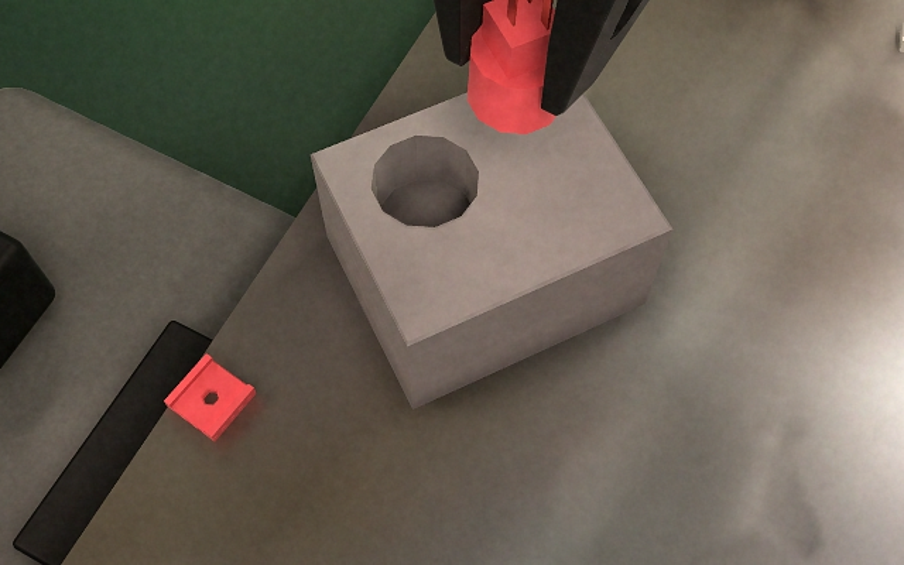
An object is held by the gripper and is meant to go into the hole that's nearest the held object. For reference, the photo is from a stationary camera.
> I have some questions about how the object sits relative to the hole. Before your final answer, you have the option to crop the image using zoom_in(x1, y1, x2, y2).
zoom_in(250, 0, 730, 480)
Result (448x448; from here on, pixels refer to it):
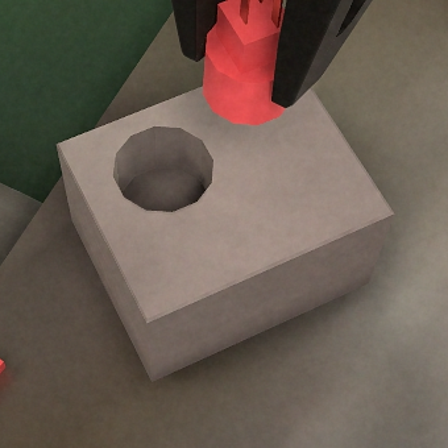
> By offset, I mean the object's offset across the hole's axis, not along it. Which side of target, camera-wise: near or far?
Near.
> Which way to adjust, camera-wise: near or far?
Far.
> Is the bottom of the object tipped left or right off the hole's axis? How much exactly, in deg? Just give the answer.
Left, 0.8°
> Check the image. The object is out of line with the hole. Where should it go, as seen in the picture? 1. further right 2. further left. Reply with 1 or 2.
2
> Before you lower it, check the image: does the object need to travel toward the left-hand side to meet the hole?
Yes
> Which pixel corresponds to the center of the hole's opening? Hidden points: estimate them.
[163, 168]
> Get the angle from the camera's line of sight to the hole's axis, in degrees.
31.8°
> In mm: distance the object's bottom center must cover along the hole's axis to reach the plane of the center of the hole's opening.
30.0 mm
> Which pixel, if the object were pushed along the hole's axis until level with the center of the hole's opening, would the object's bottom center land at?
[239, 172]
